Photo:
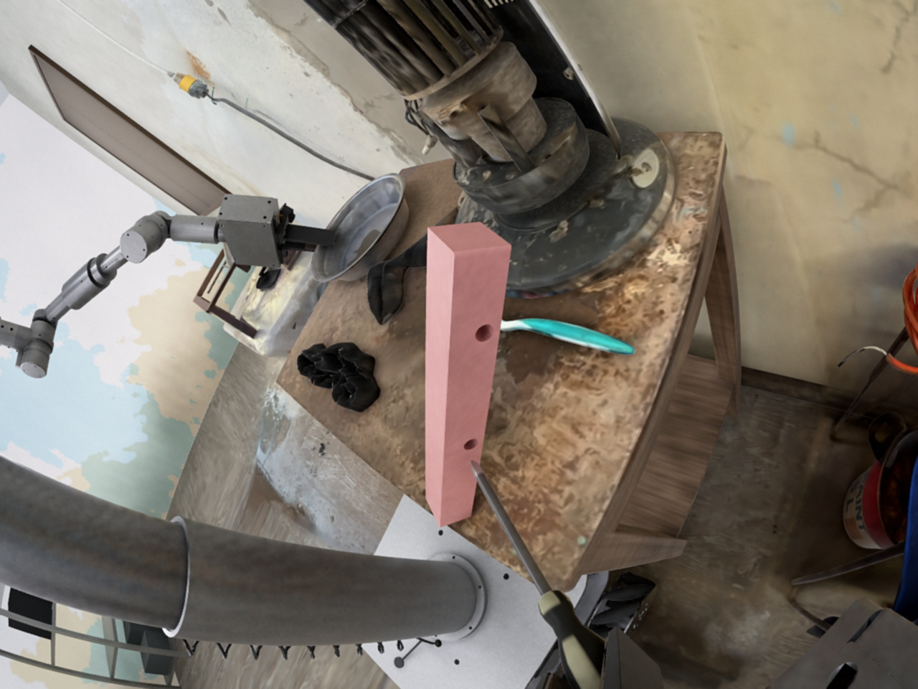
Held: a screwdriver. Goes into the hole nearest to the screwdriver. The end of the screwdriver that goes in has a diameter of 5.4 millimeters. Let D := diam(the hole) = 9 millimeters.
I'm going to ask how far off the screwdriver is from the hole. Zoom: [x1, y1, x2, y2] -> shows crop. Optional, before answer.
[420, 410, 520, 510]
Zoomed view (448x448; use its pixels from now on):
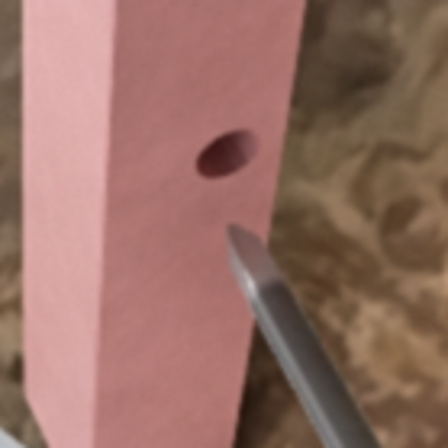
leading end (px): [230, 226]
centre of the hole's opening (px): [228, 154]
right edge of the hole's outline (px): [259, 136]
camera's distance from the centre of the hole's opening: 22.8 cm
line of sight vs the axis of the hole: 57 degrees
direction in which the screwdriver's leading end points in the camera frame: [-0.32, -0.42, 0.85]
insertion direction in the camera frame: [-0.41, -0.57, 0.71]
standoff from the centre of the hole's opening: 0.0062 m
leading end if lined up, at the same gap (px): [249, 190]
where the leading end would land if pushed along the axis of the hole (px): [209, 190]
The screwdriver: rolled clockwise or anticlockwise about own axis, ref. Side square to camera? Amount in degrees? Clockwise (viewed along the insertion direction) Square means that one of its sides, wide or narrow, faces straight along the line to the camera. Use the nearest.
Hard to tell from this view: probably between 44 degrees clockwise and 11 degrees clockwise. A closer look or another angle would help.
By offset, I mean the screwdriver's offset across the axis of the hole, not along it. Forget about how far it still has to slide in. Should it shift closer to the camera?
Yes
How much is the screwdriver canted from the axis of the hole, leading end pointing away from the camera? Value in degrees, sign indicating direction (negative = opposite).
13
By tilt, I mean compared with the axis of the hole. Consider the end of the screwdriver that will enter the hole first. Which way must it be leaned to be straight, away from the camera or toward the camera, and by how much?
Toward the camera, 13°
